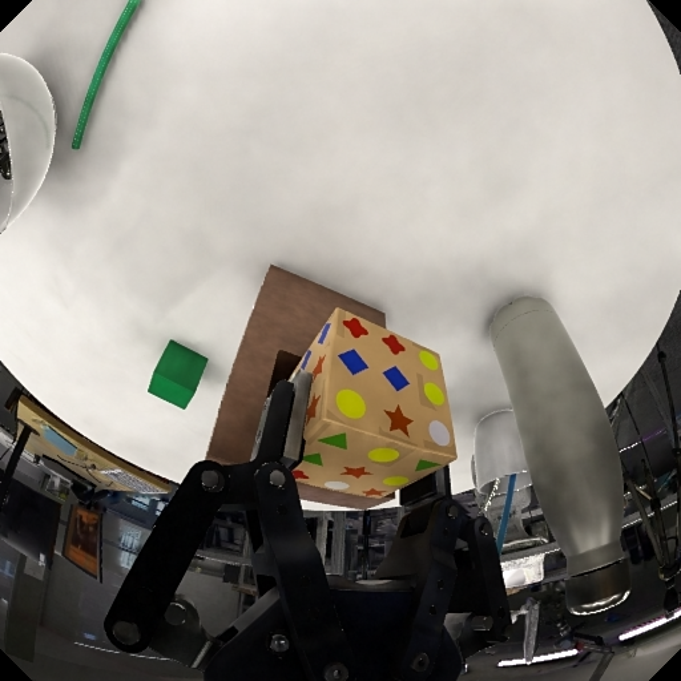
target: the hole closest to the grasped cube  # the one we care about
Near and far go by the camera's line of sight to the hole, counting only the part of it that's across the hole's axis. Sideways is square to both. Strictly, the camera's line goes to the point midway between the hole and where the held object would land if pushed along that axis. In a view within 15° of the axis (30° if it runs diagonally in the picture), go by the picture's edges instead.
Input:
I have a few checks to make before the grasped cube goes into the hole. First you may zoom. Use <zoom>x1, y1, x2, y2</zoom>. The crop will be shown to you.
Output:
<zoom>140, 330, 460, 650</zoom>
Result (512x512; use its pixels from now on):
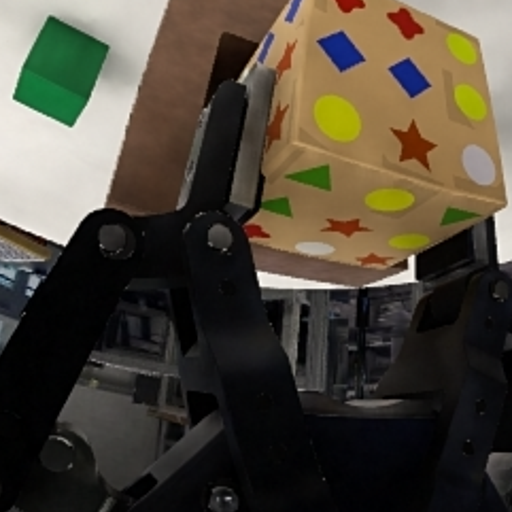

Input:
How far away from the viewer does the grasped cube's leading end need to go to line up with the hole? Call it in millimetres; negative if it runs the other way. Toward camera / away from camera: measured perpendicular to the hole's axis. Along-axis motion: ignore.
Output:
25

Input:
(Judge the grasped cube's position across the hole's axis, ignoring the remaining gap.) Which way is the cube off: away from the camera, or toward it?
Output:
toward

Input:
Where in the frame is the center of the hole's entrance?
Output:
(283, 116)

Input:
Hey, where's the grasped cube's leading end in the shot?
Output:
(305, 174)

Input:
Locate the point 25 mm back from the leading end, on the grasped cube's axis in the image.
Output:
(346, 137)

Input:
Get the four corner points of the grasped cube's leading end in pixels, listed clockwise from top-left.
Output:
(236, 79), (378, 128), (379, 271), (207, 232)

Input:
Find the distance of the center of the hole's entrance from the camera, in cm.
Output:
18.6 cm

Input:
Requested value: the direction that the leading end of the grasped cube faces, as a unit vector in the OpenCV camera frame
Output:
[-0.46, 0.62, 0.63]

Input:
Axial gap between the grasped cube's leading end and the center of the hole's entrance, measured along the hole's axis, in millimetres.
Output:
20 mm

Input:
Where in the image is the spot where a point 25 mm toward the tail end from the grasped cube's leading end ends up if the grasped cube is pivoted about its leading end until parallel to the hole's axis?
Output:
(346, 140)

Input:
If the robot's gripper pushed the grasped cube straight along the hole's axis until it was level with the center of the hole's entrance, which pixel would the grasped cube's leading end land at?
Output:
(279, 195)

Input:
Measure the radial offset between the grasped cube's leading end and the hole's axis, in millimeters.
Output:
31
